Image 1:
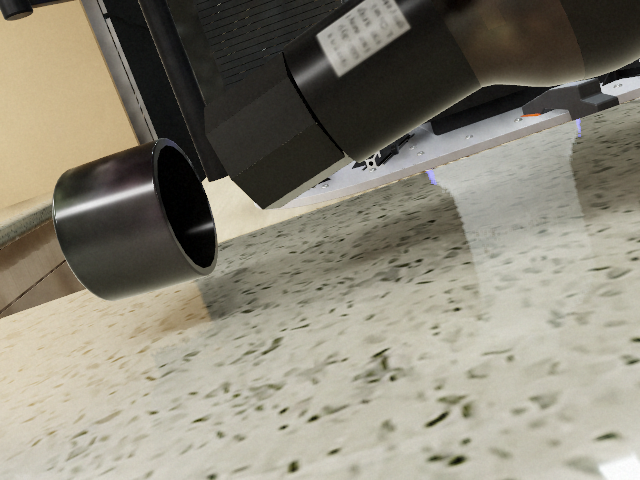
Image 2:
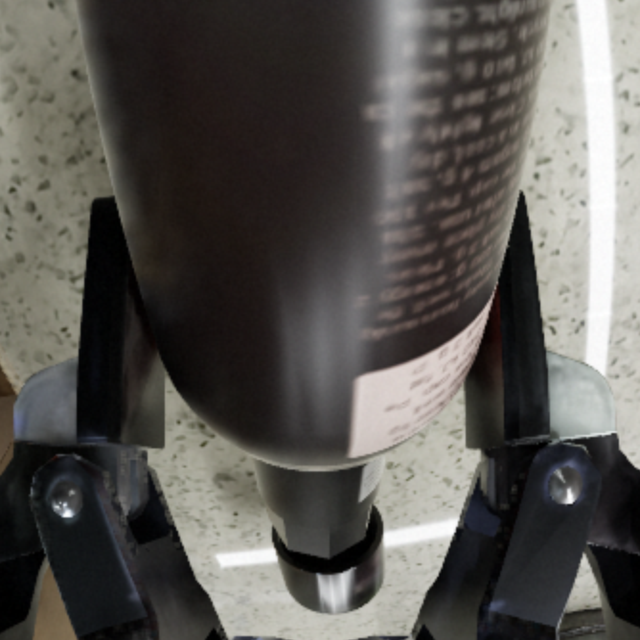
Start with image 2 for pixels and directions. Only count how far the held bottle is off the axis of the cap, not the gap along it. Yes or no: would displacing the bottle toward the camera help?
No

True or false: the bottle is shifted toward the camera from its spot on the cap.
True

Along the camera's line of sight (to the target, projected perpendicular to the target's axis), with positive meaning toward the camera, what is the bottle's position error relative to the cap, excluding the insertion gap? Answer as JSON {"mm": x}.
{"mm": 6.5}

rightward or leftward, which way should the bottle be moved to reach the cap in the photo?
rightward

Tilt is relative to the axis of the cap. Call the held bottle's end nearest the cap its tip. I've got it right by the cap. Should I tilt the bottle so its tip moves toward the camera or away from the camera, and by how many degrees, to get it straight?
Tip toward the camera, 17°

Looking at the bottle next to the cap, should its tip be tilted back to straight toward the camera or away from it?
Its tip should be tilted back toward the camera.

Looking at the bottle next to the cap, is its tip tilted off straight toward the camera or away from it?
Its tip is tilted off away from the camera.

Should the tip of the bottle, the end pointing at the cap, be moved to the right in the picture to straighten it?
Yes

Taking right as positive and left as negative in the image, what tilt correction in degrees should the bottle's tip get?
3°

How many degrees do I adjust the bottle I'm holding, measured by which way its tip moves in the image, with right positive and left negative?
3°
